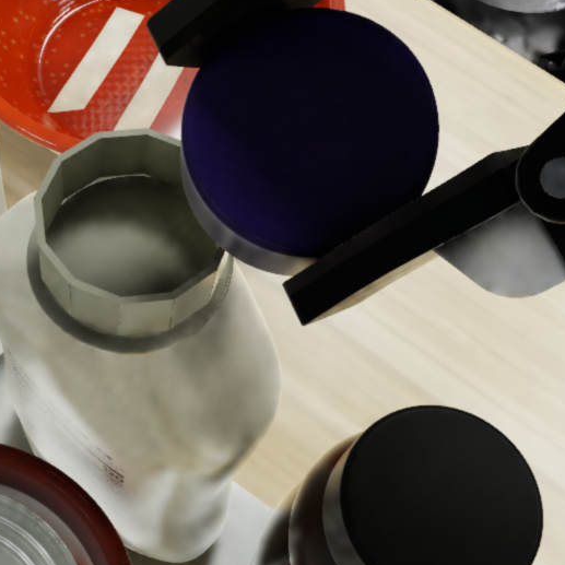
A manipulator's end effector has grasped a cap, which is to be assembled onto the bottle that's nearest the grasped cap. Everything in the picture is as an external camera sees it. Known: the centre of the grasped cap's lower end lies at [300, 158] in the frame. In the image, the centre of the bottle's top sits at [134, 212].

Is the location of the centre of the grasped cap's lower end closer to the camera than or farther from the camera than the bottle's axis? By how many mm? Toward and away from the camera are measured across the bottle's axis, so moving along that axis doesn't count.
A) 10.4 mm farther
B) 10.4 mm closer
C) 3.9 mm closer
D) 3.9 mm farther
A
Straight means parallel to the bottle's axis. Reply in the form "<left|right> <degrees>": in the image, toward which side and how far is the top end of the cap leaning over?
left 2
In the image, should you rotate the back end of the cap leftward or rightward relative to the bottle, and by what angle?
Rightward, 2°
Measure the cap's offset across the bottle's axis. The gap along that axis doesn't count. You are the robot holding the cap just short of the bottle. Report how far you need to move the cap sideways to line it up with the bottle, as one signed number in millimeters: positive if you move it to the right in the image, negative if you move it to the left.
-26.7 mm
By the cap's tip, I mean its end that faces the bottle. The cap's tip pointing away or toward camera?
away
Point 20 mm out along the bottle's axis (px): [138, 151]
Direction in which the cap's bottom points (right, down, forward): [0.04, 0.15, 0.99]
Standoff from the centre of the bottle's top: 11.5 mm
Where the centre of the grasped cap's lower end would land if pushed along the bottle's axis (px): [289, 192]
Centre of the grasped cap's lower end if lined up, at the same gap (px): [136, 178]
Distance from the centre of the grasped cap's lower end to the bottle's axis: 28.6 mm
